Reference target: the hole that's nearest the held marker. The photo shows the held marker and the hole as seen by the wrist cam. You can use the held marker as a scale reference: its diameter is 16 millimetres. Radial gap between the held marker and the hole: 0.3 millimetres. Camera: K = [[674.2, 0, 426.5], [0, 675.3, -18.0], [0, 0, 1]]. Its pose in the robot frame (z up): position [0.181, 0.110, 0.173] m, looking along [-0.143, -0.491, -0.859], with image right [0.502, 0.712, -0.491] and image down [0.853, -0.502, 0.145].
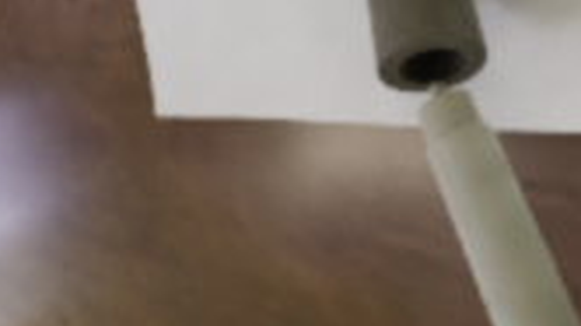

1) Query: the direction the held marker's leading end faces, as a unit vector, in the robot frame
[-0.89, -0.15, -0.43]

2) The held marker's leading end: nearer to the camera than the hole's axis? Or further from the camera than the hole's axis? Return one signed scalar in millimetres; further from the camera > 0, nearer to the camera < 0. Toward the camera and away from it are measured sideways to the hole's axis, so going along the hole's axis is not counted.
2.3

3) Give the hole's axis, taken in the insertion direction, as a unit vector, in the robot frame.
[-0.85, 0.00, -0.53]

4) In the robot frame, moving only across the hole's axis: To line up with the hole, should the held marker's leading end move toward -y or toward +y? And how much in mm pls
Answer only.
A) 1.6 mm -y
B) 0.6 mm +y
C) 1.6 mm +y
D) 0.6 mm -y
C

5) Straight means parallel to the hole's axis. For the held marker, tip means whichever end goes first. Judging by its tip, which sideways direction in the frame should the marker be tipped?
Right

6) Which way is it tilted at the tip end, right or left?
left

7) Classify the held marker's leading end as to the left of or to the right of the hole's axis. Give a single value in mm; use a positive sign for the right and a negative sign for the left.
-0.2

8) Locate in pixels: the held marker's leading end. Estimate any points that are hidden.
[435, 82]

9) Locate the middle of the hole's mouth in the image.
[432, 66]

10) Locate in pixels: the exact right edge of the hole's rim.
[466, 59]

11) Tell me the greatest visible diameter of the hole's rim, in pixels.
69 px

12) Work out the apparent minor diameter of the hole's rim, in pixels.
33 px

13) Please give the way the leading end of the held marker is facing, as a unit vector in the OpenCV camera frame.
[-0.34, -0.75, 0.57]

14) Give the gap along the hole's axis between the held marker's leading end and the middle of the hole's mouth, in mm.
3.2 mm

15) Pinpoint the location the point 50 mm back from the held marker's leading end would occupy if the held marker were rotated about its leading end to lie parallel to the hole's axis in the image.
[478, 305]

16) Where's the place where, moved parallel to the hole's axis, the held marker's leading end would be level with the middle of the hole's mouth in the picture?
[432, 71]

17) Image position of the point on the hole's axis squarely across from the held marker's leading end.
[435, 78]
